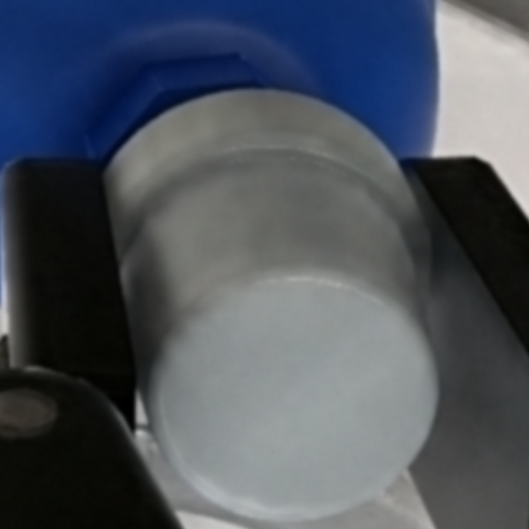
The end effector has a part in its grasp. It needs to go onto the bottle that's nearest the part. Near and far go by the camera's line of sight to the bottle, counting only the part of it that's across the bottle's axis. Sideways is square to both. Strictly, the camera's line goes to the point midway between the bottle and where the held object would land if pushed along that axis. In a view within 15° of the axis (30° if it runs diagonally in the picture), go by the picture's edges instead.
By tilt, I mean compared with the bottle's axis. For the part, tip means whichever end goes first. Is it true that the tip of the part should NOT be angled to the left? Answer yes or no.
no
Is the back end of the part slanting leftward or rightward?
It slants leftward.
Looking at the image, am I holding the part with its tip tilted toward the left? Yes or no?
No
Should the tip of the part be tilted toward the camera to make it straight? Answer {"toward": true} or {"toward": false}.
{"toward": false}
